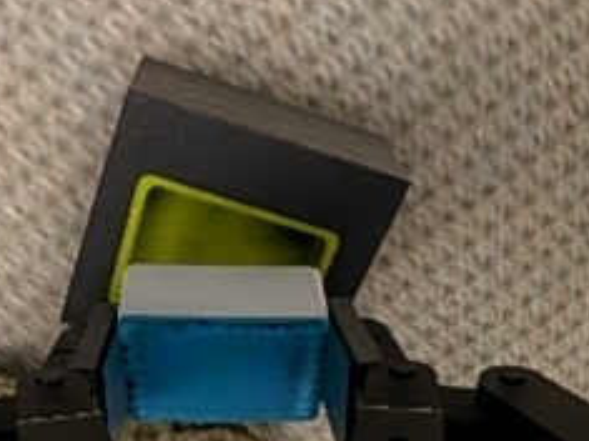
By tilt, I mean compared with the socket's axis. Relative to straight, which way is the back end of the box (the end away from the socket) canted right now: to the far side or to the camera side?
Far side
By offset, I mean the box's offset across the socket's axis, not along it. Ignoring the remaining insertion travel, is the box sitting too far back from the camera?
Yes.
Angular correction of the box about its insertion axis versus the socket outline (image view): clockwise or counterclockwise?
clockwise
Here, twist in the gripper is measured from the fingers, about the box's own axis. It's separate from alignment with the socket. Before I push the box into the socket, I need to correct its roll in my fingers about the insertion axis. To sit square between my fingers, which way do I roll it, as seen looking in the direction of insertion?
Counterclockwise
